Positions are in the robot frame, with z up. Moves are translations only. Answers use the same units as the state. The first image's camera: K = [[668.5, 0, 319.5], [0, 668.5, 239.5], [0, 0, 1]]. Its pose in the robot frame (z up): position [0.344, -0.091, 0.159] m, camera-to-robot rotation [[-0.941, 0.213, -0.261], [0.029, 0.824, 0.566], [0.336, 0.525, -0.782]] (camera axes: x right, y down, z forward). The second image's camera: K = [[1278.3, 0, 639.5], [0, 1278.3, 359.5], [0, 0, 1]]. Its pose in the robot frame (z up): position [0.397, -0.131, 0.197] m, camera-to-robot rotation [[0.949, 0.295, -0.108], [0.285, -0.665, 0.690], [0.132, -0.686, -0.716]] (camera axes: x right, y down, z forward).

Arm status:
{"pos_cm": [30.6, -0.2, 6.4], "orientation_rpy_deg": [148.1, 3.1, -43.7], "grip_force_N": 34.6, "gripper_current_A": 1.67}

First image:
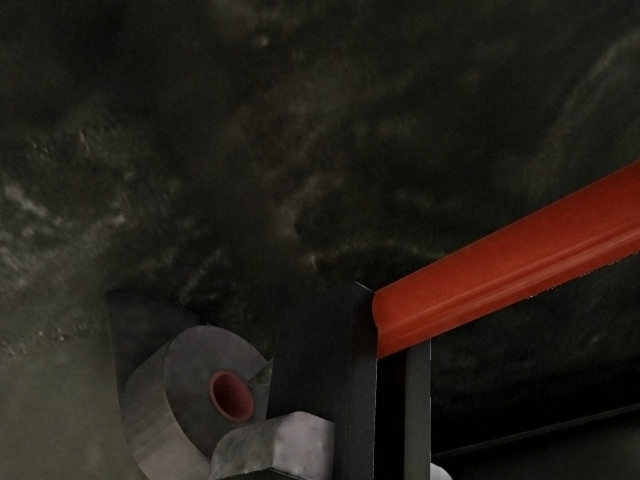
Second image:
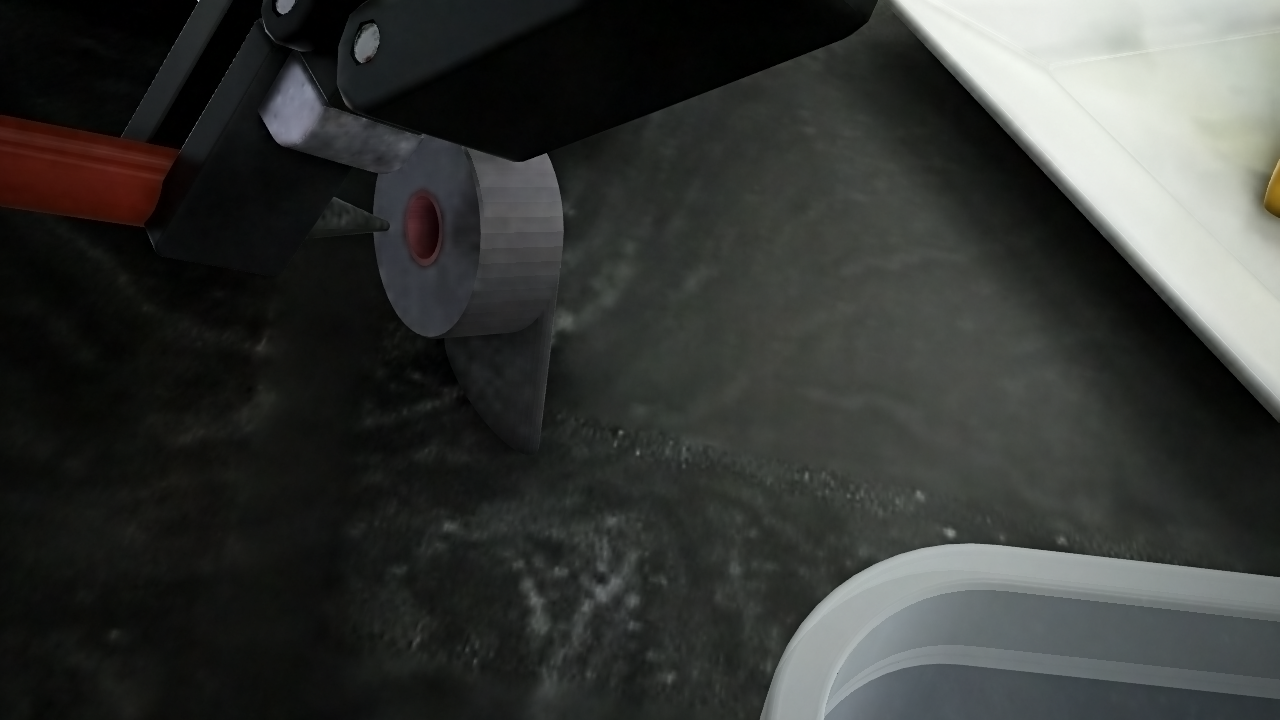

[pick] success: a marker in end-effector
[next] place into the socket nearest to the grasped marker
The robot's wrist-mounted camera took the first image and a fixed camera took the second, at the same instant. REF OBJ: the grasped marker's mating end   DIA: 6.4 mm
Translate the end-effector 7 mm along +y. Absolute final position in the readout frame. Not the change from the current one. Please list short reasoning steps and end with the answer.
Now at [30.6, -0.2, 6.4]
Move by [0.0, 0.7, 0.0]
x: 30.6 + 0.0 = 30.6
y: -0.2 + 0.7 = 0.5
z: 6.4 + 0.0 = 6.4
So: [30.6, 0.5, 6.4]

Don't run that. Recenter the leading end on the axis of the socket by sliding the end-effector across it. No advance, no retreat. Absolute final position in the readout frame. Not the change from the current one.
[30.5, -0.1, 6.3]

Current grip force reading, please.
34.6 N
